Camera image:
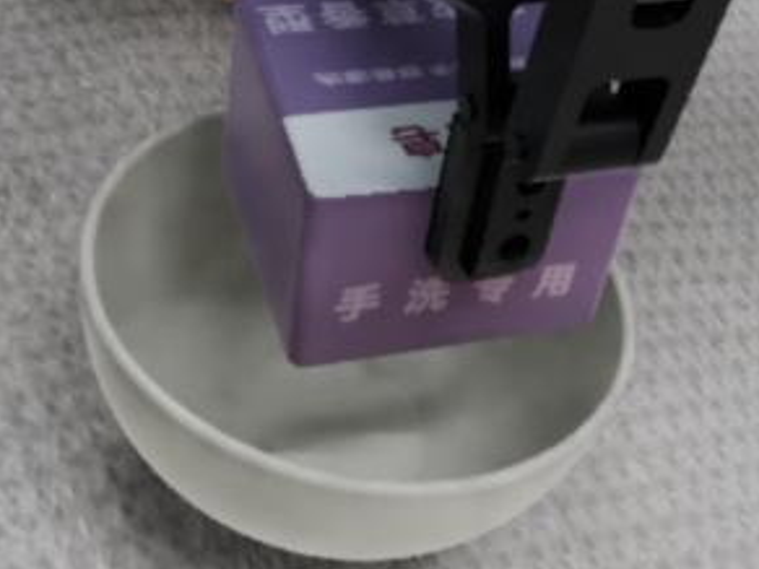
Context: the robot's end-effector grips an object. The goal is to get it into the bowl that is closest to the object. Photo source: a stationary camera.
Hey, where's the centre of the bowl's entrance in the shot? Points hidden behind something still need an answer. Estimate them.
(368, 271)

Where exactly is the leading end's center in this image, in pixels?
(404, 250)

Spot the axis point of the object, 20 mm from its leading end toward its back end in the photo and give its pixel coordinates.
(423, 183)

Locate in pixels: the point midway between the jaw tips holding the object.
(415, 146)

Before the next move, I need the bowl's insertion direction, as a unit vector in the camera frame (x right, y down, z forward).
[-0.25, 0.70, 0.67]

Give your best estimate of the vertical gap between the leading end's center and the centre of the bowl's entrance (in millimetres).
1.6

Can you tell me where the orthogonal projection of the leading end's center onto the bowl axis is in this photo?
(370, 265)

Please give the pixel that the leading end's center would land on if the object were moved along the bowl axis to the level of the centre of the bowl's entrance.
(403, 255)

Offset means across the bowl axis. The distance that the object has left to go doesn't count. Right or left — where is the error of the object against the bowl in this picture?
Right

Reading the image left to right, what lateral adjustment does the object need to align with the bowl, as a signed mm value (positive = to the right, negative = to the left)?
-6.3 mm

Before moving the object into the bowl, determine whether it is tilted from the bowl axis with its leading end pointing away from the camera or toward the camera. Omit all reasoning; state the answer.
away

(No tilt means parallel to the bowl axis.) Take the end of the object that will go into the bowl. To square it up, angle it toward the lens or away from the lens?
Toward the lens

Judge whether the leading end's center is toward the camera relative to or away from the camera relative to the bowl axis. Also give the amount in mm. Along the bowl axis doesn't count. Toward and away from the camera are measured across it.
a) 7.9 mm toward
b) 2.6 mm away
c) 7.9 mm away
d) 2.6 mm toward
c

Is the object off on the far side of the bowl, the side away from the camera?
Yes
